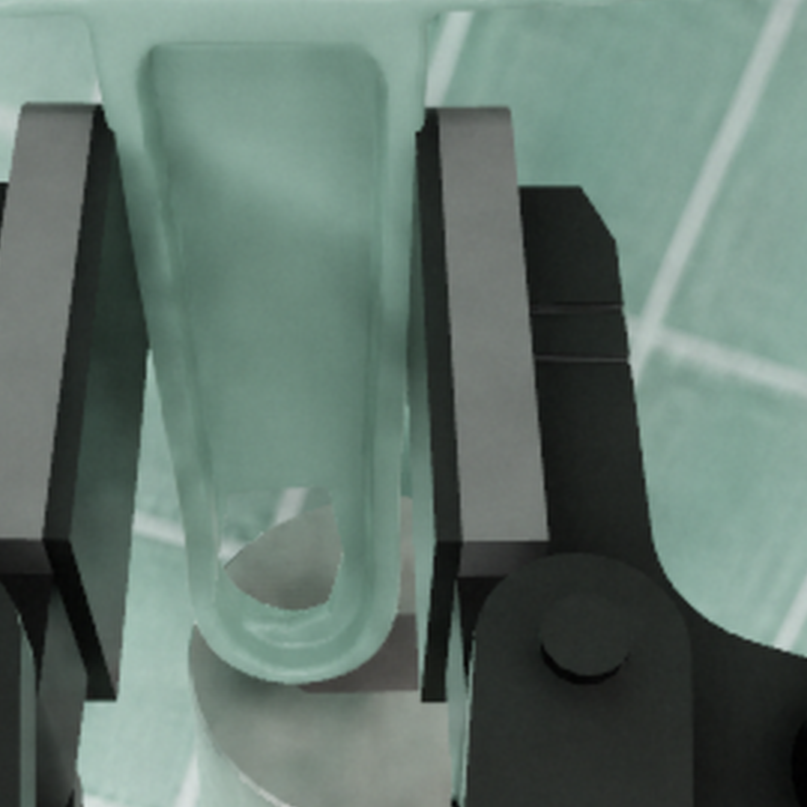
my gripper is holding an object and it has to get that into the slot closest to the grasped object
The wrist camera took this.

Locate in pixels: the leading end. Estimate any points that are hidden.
(296, 655)
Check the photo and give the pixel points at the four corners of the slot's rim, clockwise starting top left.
(292, 615), (495, 613), (503, 690), (293, 693)
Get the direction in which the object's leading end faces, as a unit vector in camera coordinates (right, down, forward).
[-0.01, 0.58, 0.81]
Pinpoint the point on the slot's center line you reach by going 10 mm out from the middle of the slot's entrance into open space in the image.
(401, 595)
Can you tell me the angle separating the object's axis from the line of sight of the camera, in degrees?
34°
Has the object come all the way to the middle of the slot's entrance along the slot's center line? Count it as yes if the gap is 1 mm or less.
yes
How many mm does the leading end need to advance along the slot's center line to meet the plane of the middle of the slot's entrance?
0.5 mm
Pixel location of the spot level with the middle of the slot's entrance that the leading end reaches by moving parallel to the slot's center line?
(296, 658)
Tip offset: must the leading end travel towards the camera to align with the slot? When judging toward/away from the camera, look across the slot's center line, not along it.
no
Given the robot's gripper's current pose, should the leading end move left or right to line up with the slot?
right
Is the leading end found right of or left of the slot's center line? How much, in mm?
left, 10.5 mm
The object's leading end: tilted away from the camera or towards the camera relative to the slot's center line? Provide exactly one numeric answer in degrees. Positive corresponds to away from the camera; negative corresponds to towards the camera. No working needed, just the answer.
1
